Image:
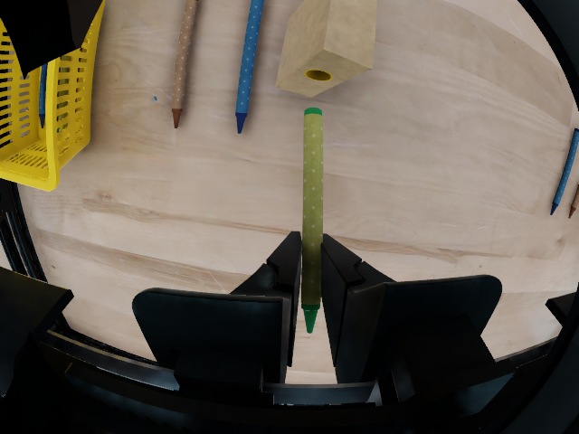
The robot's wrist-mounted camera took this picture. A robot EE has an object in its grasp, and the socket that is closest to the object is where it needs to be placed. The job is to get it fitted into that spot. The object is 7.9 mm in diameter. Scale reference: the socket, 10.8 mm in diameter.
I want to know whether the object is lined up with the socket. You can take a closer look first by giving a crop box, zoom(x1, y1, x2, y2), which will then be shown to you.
zoom(240, 40, 380, 180)
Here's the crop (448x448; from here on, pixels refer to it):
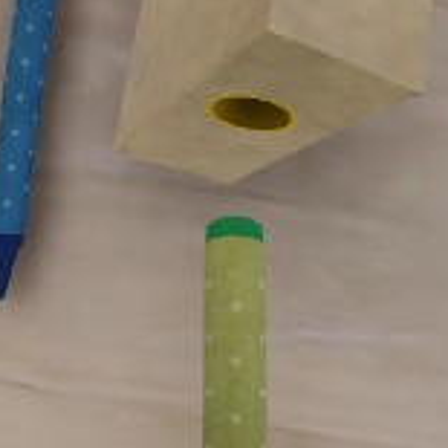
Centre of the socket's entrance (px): (251, 114)
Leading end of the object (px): (234, 226)
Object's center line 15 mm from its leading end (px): (235, 335)
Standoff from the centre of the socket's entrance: 16.5 mm
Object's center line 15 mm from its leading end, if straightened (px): (217, 337)
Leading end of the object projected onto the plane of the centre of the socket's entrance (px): (251, 114)
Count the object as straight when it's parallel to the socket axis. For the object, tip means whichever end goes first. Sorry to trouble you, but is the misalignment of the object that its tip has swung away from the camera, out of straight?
Yes
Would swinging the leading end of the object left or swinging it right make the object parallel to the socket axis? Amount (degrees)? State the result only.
8 deg right
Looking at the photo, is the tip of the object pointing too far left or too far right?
It's pointing too far left.
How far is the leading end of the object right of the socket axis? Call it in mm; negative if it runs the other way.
0.1
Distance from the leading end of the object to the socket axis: 0.1 mm
